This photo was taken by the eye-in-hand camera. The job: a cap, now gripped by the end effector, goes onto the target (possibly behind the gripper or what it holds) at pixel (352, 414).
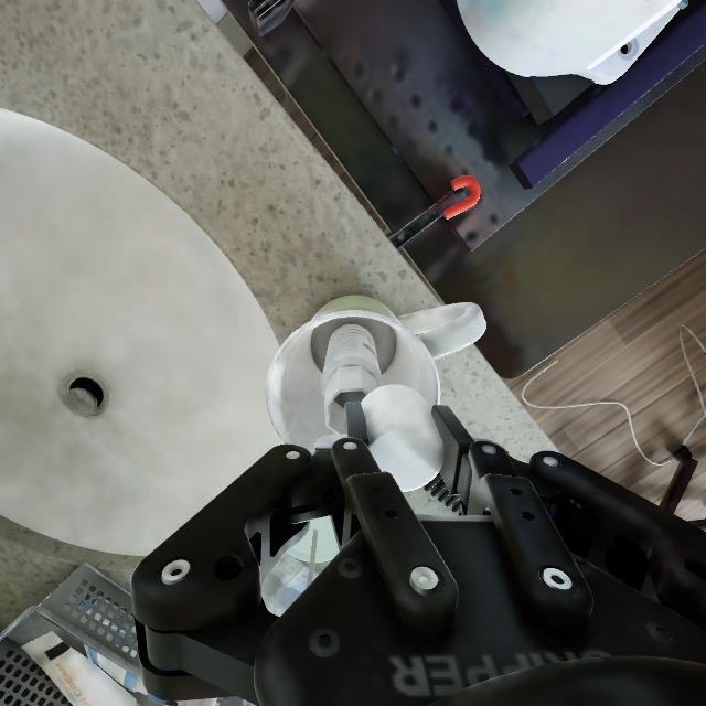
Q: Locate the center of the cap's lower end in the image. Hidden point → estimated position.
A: [392, 415]

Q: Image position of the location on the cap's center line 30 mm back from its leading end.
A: [402, 453]

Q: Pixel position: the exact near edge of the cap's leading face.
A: [388, 383]

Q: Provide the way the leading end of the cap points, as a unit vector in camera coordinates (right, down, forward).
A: [-0.04, -0.34, 0.94]

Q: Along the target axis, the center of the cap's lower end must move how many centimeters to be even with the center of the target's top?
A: 0.4 cm

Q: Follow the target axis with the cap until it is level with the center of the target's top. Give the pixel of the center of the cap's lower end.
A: [391, 411]

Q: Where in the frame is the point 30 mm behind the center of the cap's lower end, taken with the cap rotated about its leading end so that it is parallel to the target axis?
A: [400, 450]

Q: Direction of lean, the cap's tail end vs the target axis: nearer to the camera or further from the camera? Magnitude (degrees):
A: further, 3 degrees

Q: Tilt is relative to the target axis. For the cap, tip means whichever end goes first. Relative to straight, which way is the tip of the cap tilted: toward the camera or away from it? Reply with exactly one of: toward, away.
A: toward

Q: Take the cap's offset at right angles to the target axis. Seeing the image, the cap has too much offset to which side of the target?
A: The right

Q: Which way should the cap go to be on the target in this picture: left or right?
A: left
